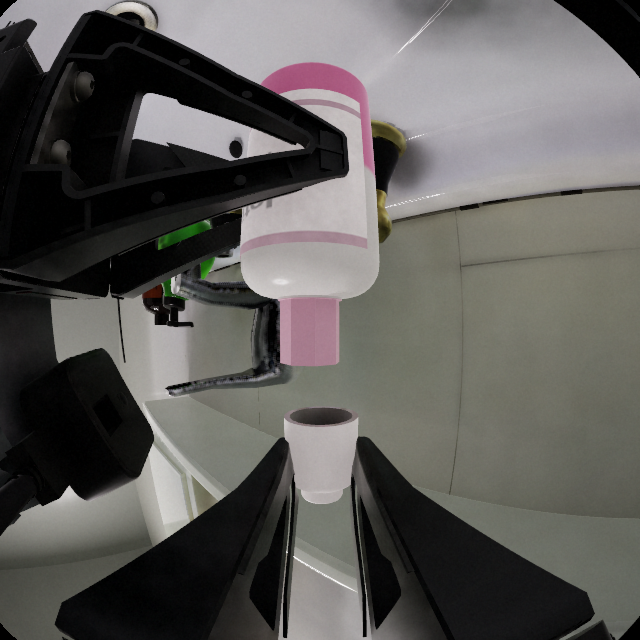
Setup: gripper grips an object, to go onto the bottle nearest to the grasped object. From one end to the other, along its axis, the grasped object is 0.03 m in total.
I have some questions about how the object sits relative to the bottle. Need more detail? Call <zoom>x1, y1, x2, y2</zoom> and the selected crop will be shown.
<zoom>240, 300, 460, 520</zoom>
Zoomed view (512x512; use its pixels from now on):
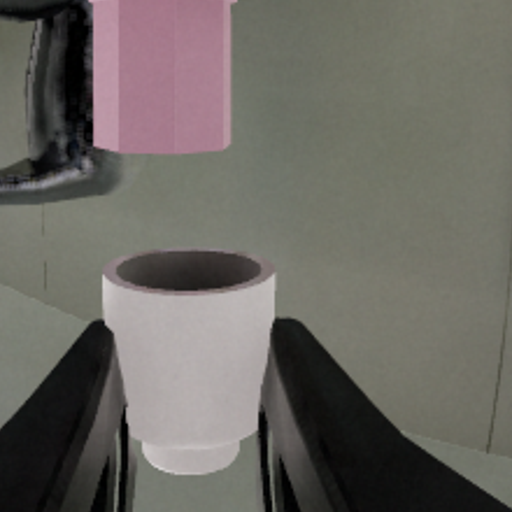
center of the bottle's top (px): (163, 145)
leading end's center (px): (188, 268)
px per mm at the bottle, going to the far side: 0.9
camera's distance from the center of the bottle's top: 9.5 cm
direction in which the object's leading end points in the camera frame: [-0.01, -1.00, 0.03]
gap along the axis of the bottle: 17 mm
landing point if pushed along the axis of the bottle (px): (188, 145)
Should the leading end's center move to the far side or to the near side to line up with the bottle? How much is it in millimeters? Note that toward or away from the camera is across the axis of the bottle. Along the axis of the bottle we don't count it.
Unclear from this view: somewhere between 6 mm to the near side and 5 mm to the far side. A closer look or another angle would help.
